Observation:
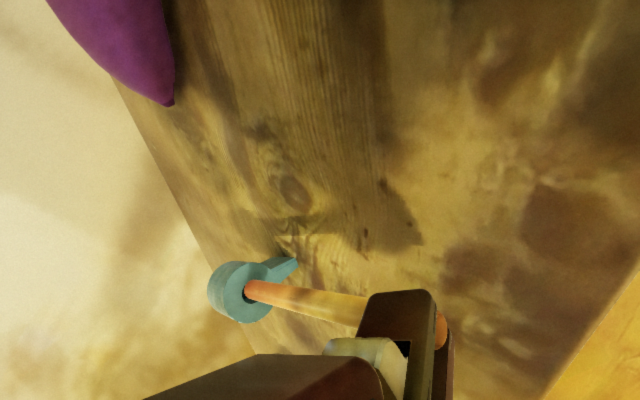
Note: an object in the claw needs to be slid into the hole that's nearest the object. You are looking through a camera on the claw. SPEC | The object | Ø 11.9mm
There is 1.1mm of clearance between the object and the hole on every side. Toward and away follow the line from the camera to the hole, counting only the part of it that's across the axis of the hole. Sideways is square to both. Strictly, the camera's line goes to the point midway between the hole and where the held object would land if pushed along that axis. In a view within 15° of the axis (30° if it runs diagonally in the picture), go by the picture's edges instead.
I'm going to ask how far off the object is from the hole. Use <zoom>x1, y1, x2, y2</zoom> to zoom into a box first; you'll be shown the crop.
<zoom>210, 240, 310, 340</zoom>
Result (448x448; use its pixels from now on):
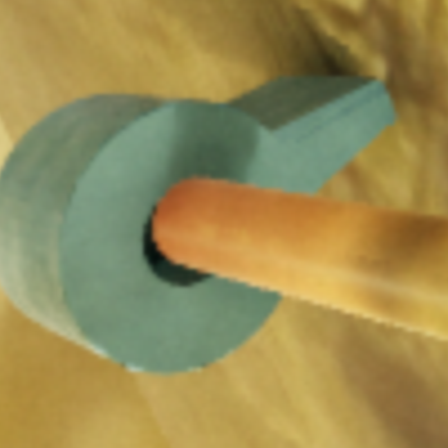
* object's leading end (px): [185, 219]
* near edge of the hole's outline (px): [145, 222]
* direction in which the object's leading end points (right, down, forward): [-0.63, 0.14, 0.76]
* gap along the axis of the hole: 0 mm
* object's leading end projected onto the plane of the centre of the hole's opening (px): [185, 218]
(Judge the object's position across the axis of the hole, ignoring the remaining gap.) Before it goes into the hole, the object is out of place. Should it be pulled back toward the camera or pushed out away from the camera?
Pushed out
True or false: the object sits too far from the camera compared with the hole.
False
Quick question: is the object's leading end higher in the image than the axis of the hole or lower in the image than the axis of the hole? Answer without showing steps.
higher
